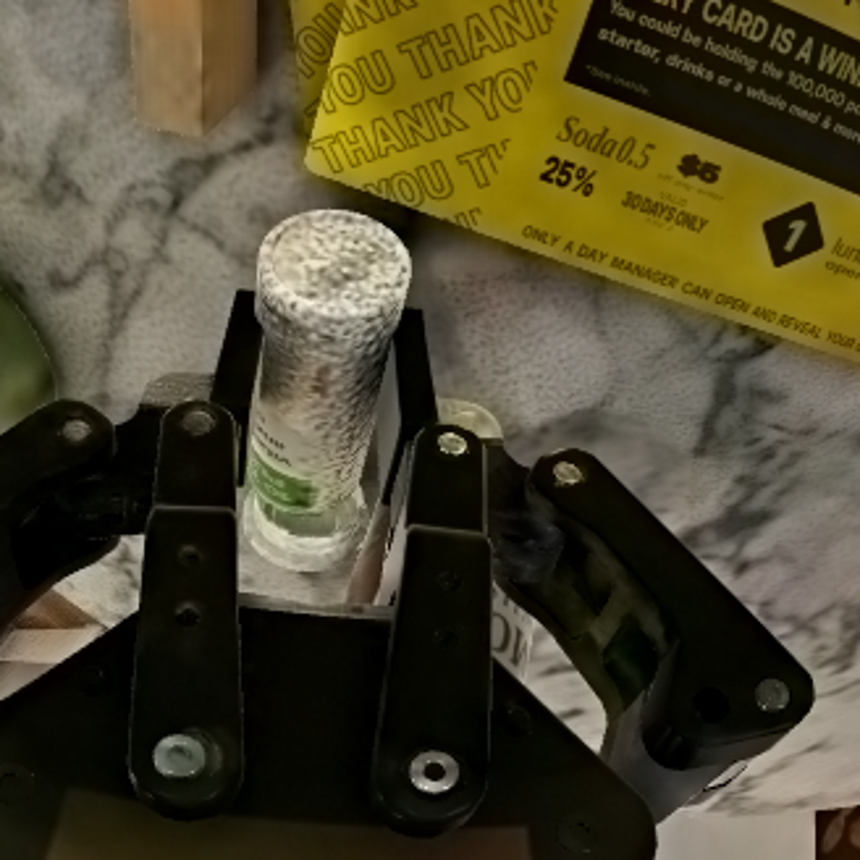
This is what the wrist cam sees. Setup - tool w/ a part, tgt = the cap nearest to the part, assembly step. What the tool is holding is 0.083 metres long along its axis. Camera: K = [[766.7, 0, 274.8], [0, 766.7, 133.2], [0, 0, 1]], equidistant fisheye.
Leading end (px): x=302, y=479
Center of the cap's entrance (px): x=310, y=495
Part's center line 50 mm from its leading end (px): x=319, y=367
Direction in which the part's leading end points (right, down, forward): [-0.05, 0.82, 0.58]
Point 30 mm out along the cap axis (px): x=324, y=418
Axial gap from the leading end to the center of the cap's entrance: 3.0 mm
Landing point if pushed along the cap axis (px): x=300, y=486
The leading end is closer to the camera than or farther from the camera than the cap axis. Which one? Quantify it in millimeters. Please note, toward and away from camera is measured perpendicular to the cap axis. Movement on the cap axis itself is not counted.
Farther, 2.6 mm
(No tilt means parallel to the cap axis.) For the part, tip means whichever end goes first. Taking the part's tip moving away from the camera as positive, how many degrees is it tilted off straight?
11°
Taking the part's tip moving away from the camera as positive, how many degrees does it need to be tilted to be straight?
-11°
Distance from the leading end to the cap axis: 3.9 mm
